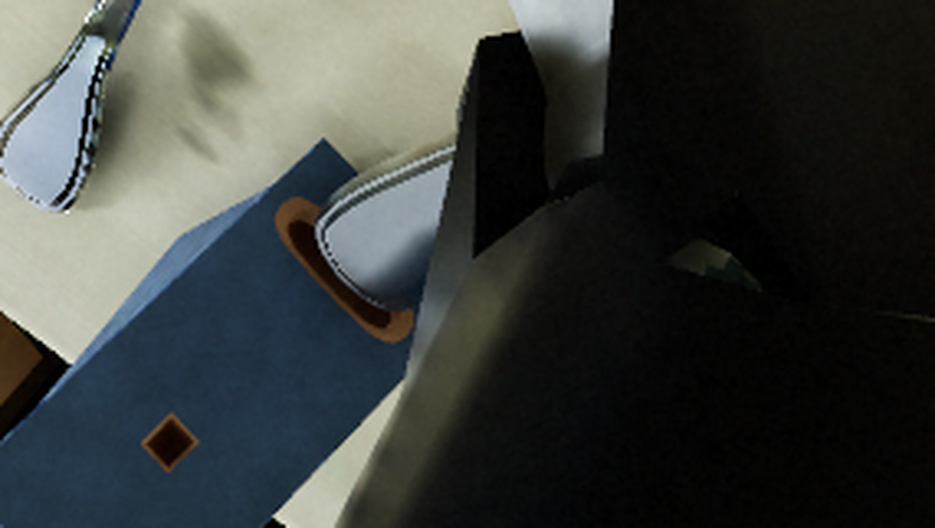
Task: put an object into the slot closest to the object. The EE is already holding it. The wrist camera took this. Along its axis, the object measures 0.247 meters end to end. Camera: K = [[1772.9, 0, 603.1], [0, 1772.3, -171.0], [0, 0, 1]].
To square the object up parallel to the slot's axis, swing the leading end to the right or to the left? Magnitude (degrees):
right, 19°
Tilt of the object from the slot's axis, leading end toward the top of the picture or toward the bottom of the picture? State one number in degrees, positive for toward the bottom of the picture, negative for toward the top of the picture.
12
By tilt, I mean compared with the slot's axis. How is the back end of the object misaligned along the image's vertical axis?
Tilted up
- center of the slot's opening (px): (344, 269)
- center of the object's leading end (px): (345, 272)
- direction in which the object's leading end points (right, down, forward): [-0.54, 0.48, 0.69]
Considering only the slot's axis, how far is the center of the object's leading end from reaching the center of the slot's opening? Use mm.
Hard to tell from nearly end-on: about 0 to 19 mm. A side view would settle it.
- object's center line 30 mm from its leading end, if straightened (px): (368, 250)
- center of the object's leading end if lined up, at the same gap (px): (346, 268)
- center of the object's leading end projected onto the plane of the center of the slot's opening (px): (344, 273)
